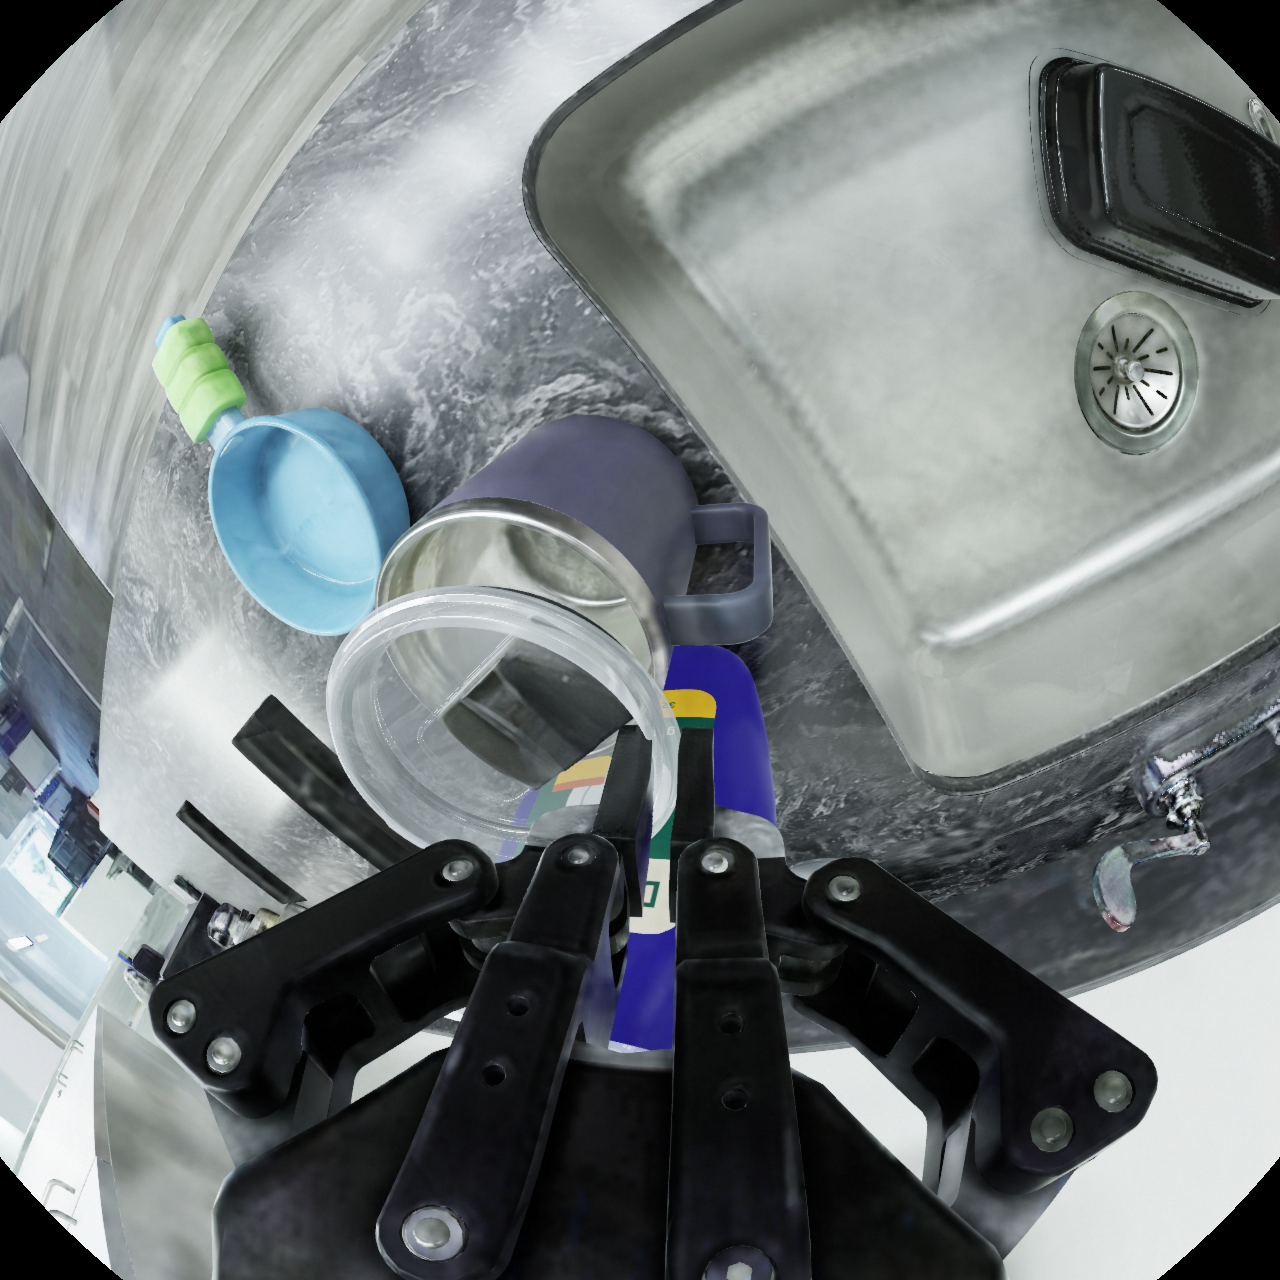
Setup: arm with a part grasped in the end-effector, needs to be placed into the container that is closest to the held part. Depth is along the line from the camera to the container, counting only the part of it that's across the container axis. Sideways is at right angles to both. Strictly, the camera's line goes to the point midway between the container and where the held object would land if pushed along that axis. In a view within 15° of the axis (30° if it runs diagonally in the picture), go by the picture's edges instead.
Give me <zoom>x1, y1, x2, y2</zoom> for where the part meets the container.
<zoom>330, 340, 890, 900</zoom>
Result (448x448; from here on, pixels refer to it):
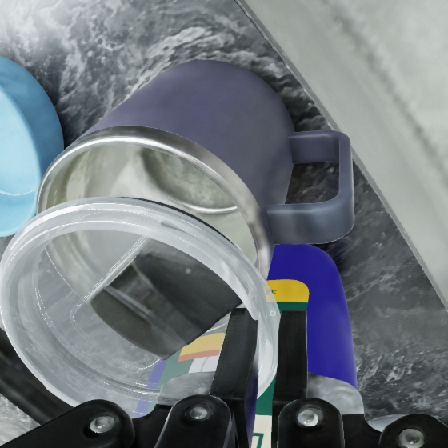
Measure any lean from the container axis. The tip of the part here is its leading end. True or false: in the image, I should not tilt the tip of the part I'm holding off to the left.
True
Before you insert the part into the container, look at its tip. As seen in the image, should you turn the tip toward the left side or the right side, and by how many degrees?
The right side, 3 degrees
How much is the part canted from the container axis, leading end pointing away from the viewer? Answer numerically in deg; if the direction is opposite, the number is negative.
+9
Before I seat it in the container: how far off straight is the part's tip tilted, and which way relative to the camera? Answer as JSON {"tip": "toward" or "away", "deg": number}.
{"tip": "away", "deg": 9}
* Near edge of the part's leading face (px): (197, 212)
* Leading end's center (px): (142, 305)
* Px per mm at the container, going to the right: 2.8
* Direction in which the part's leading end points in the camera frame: [0.07, -0.51, 0.86]
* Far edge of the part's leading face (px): (105, 372)
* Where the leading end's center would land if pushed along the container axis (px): (165, 262)
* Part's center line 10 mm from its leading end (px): (134, 326)
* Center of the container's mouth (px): (141, 253)
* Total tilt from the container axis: 9°
